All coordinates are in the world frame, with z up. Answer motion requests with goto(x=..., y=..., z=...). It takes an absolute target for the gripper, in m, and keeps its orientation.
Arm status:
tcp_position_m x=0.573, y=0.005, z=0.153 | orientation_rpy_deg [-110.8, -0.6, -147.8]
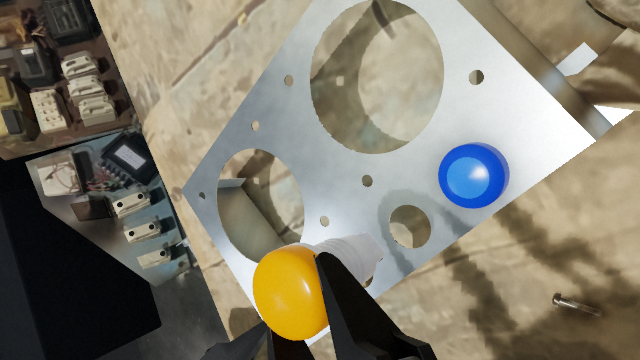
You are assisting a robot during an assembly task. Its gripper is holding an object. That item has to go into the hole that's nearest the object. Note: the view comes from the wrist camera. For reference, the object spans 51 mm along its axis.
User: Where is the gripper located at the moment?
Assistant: x=0.573, y=0.005, z=0.153
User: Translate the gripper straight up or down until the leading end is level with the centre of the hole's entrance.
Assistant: goto(x=0.573, y=0.005, z=0.103)
